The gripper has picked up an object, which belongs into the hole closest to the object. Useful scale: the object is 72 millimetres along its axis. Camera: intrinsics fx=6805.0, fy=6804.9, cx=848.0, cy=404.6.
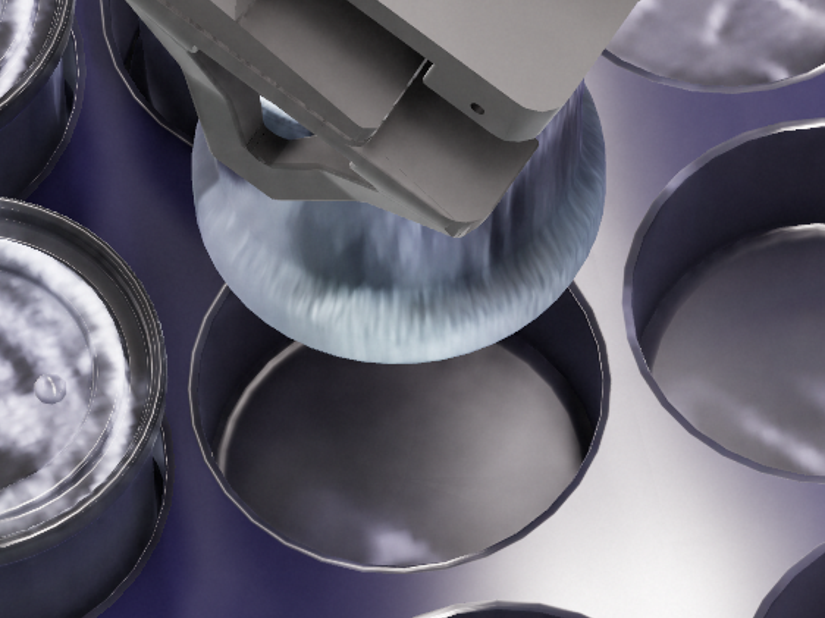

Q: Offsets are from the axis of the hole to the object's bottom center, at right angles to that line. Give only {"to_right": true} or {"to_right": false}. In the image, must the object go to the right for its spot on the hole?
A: {"to_right": false}
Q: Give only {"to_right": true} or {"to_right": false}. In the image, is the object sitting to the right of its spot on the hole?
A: {"to_right": true}
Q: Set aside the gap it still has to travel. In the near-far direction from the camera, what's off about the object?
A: It's too far from the camera.
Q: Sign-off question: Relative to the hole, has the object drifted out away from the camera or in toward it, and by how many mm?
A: Out away from the camera, 9 mm
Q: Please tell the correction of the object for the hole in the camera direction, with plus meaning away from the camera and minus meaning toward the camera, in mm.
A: -9 mm
